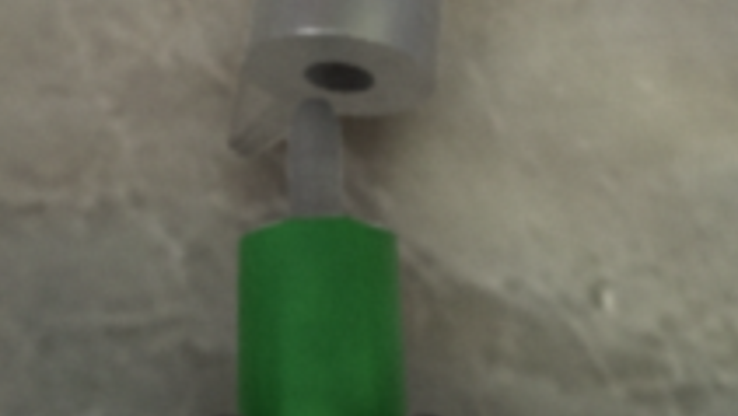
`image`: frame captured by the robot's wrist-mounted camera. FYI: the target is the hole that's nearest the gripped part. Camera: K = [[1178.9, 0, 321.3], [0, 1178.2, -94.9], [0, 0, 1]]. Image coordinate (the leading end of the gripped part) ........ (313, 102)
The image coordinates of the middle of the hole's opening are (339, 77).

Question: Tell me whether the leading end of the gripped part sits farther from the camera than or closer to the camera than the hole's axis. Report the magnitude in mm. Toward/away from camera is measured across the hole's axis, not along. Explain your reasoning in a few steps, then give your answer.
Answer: Leading end at (313, 102), hole at (339, 77)
Gap along the axis ≈ 2.7 mm
Pushed straight in, it lands at (317, 76)
Its miss has a component of 1.9 px farther from the camera
Scale that way ≈ 4.14 px/mm
Offset = 1.9 / 4.14 = 0.5 mm
=> Farther, 0.5 mm
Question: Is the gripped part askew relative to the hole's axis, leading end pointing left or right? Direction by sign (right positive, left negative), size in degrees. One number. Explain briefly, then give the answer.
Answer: Leading end at (313, 102)
20 mm back along its center line: (319, 315)
If it were straight, that would be at (286, 314)
The difference has a component of 33.1 px right
At about 11.41 px/mm, that's 33.1 / 11.41 = 2.9 mm
Its back end leans asin(2.9 / 20) = 8° that way, so its leading end points left
=> -8
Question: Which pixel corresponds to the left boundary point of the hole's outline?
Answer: (303, 73)
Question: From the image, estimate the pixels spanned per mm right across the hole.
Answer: 10.3
